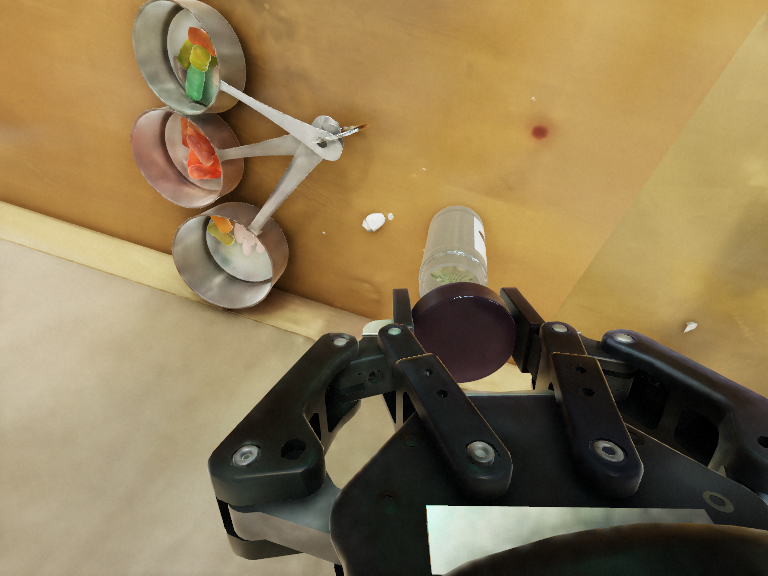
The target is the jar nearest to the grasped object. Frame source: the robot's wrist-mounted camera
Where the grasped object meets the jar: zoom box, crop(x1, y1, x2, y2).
crop(310, 130, 610, 430)
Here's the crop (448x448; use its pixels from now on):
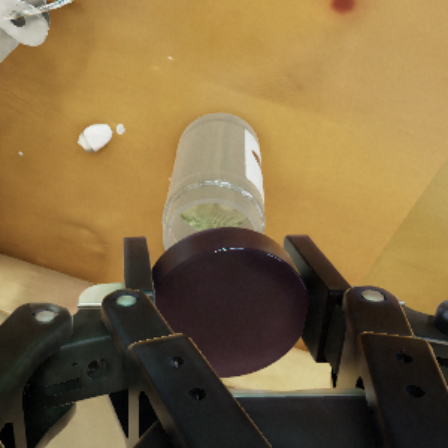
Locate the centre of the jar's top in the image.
(211, 241)
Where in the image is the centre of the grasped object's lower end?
(220, 293)
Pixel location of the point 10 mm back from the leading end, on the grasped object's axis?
(226, 314)
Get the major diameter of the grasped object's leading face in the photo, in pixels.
154 px
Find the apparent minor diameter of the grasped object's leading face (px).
124 px
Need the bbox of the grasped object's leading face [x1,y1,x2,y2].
[144, 226, 297, 351]
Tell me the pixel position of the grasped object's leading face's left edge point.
(144, 295)
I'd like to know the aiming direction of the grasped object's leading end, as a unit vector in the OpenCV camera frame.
[0.01, -0.48, 0.88]
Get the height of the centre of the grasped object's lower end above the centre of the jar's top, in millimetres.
54.1 mm
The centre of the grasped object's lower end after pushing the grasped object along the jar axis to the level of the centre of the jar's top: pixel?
(224, 201)
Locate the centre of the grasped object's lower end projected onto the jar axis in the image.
(204, 337)
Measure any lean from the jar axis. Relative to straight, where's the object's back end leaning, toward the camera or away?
It's leaning toward the camera.
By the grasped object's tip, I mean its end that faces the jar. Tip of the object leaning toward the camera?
No
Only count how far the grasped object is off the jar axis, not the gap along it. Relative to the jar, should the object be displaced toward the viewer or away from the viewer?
Away from the viewer
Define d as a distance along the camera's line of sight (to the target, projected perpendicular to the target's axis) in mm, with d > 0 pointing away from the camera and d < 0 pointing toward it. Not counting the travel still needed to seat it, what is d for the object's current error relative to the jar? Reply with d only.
-18.3
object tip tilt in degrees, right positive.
-11
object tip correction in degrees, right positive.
11
